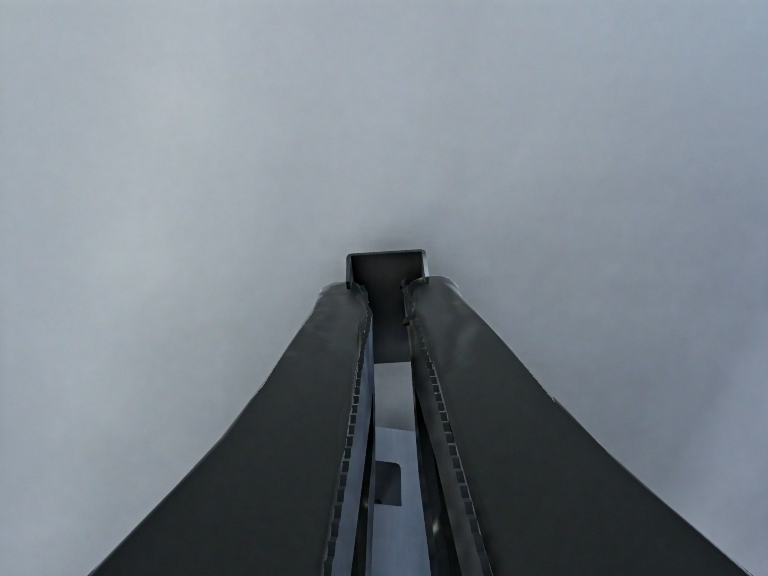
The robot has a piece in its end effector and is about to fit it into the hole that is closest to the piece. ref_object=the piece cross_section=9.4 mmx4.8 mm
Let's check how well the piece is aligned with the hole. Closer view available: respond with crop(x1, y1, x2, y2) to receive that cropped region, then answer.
crop(180, 156, 600, 576)
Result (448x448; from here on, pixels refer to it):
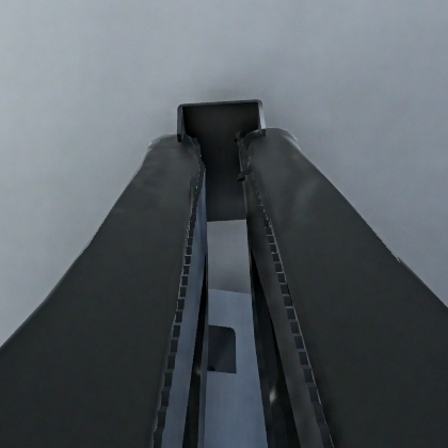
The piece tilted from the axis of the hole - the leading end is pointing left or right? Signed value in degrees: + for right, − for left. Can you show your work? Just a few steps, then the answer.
Leading end at [228, 232]
20 mm back along its center line: [220, 122]
If it were straight, that would be at [272, 125]
The difference has a component of 47.7 px left
At about 9.07 px/mm, that's 47.7 / 9.07 = 5.3 mm
Its rear end leans asin(5.3 / 20) = 15° that way, so its leading end points right
Answer: 15
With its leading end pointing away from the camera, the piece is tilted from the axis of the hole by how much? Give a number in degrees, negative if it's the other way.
6
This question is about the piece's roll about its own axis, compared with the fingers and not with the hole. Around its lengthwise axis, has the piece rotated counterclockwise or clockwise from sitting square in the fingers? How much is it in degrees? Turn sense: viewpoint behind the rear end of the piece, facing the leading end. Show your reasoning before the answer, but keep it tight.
Across its leading end, its midline runs from [193, 234] to [263, 230]
Square in the fingers, that would run from [193, 234] to [263, 230]
So it's rolled about 0°
Answer: 0 deg
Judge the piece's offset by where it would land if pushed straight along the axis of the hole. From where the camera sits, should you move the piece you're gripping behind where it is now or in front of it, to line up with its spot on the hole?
In front
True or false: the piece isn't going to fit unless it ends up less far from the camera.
True
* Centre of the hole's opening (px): [196, 345]
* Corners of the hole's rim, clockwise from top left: [157, 318], [235, 327], [236, 373], [153, 365]
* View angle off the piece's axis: 37 deg
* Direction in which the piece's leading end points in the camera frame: [0.05, 0.71, 0.70]
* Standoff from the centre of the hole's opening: 14.1 mm
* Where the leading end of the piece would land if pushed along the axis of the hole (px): [205, 288]
